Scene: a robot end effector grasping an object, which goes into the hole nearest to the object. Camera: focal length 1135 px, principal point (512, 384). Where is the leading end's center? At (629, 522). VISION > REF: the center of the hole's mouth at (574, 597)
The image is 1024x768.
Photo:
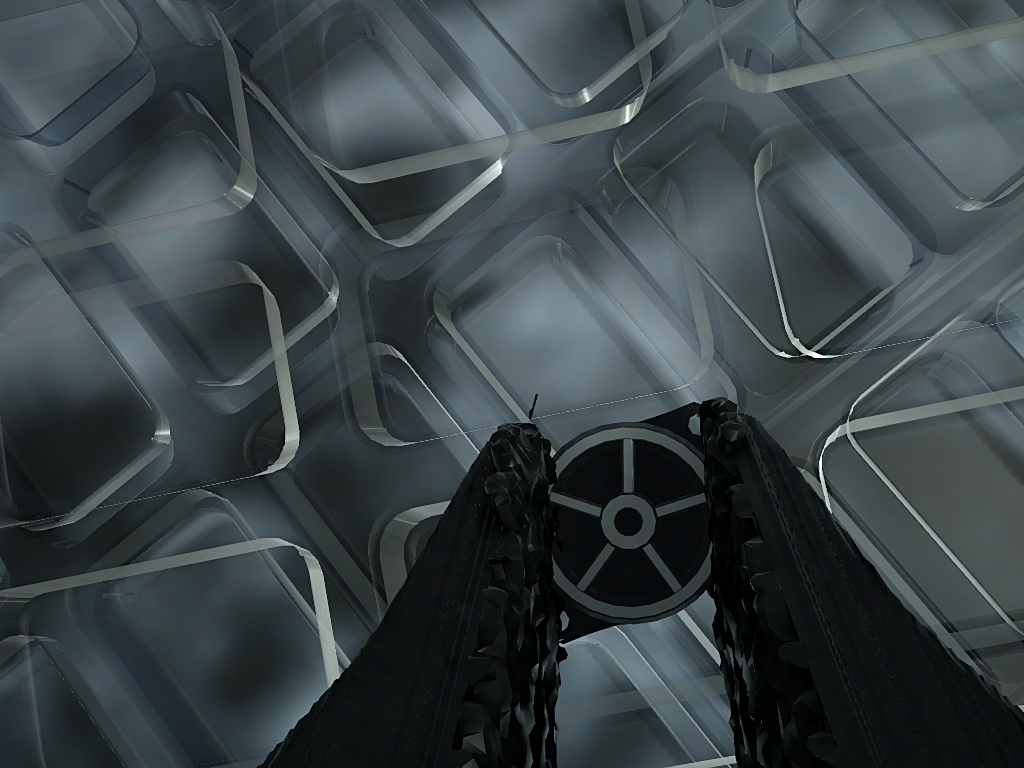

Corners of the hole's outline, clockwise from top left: (367, 514), (738, 439), (794, 685), (409, 755)
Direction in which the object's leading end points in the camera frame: [0.12, 0.13, 0.98]
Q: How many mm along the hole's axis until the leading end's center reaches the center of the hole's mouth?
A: Hard to tell from nearly end-on: probably 9 to 22 mm. A side view would help.
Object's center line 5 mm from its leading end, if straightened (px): (628, 522)
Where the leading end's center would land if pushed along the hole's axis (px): (631, 522)
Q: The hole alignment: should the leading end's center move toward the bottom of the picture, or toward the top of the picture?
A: Down
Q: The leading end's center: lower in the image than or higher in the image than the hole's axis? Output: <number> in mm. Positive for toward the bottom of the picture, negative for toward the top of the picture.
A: -8
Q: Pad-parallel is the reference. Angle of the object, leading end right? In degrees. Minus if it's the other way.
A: 0.3
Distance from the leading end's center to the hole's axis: 10 mm
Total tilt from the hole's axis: 0.5°
